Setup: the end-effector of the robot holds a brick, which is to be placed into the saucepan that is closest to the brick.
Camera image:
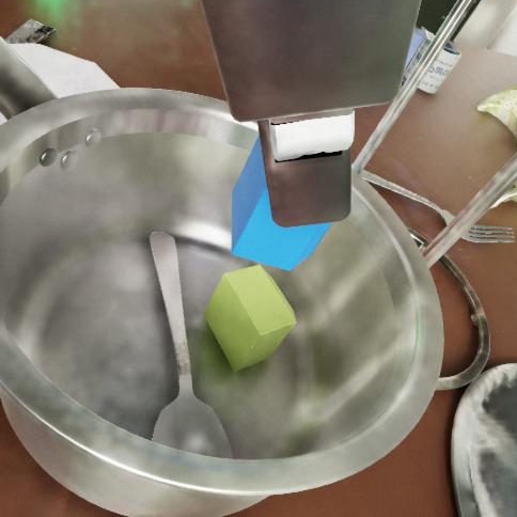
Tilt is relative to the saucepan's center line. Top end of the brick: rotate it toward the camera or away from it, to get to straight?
Toward

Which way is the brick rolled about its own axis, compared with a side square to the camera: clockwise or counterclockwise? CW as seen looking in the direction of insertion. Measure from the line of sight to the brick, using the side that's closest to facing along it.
Counterclockwise

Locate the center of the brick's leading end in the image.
[261, 230]

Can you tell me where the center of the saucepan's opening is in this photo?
[234, 228]

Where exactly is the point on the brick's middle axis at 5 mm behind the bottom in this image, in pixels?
[267, 219]

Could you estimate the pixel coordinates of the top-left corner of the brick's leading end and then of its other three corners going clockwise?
[231, 192], [286, 211], [295, 273], [230, 255]

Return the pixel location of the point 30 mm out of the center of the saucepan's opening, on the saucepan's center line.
[268, 156]

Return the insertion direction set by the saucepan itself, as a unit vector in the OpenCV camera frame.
[-0.38, 0.65, 0.66]

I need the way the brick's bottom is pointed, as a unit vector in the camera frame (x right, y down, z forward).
[-0.41, 0.70, 0.58]

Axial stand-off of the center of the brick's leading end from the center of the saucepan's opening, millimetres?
2.3 mm

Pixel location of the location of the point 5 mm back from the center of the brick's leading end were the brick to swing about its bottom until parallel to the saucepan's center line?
[267, 220]

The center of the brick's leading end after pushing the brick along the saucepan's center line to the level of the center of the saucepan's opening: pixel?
[259, 235]
